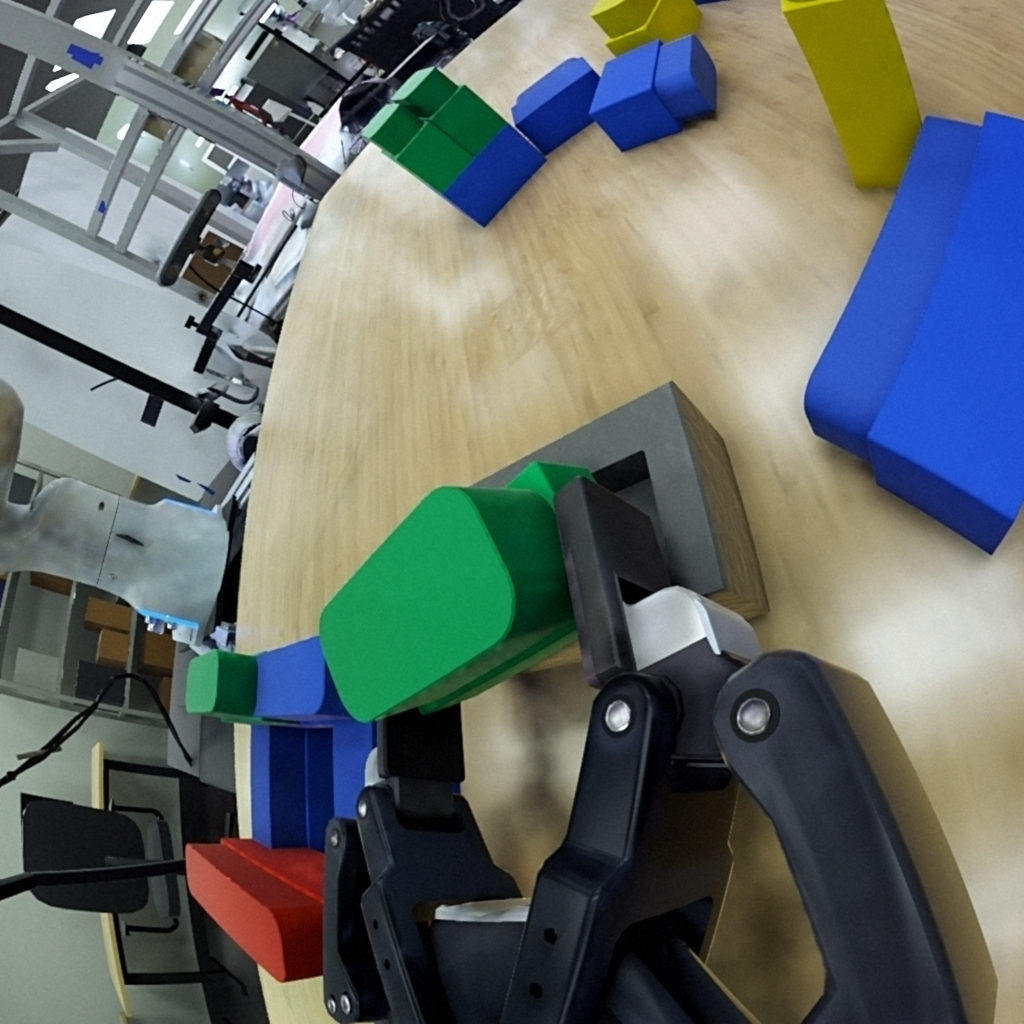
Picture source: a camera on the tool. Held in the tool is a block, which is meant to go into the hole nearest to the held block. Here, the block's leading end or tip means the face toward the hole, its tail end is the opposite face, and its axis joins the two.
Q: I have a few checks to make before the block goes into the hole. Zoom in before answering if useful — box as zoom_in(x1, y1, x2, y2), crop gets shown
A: zoom_in(340, 370, 770, 800)
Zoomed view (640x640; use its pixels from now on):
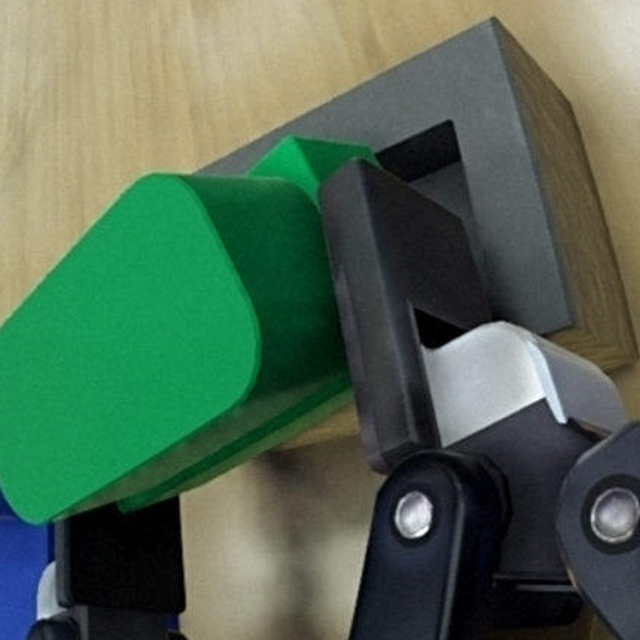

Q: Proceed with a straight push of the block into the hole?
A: Not yet. Swing the block's tail end 16.2° up in the image and 7.5° away from the camera, pivoting on its leading end. Turn it 13.5° clockwise, as seen from its tail end. Shift the block 13 mm up in the image and 5 mm away from the camera. Then slide it straight in.

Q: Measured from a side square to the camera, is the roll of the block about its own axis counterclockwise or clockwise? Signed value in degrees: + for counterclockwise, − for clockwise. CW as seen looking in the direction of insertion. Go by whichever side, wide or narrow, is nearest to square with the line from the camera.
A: +18.2

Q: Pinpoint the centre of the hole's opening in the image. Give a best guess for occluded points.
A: (311, 268)

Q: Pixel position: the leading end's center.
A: (273, 336)

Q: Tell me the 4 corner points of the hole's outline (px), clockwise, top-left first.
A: (183, 242), (452, 117), (491, 303), (189, 394)

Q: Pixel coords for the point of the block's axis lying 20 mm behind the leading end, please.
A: (186, 355)

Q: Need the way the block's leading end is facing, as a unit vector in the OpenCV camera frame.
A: [0.64, -0.01, 0.77]

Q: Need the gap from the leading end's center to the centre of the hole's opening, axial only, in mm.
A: 10

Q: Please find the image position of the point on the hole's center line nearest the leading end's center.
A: (274, 254)

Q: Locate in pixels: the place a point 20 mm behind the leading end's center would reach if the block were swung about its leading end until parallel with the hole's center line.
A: (183, 312)
